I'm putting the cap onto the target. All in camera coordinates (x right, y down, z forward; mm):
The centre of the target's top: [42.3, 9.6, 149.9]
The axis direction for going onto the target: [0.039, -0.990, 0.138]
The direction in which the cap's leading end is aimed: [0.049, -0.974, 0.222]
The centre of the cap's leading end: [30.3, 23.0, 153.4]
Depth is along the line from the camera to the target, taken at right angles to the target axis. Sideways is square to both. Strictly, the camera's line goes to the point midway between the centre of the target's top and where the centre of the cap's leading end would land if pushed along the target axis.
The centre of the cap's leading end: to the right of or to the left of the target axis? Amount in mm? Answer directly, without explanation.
12.4 mm left
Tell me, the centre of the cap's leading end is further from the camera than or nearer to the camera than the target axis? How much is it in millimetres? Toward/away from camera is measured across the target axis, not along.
2.5 mm further
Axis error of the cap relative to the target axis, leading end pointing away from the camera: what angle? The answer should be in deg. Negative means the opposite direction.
5
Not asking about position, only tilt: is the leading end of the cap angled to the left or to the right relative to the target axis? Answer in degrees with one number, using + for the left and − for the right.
1
